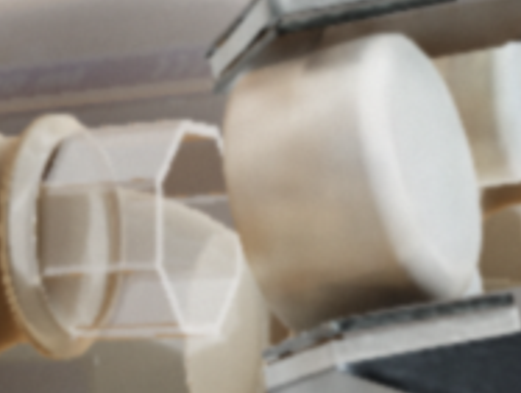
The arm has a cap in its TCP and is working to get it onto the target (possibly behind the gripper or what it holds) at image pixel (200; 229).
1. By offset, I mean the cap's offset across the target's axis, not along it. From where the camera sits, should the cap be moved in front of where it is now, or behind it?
in front
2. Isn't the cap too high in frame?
Yes
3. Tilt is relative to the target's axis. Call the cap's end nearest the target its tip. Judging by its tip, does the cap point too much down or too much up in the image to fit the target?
down
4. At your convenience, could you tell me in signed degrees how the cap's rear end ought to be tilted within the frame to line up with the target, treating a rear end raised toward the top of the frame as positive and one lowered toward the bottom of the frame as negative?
-11.2°
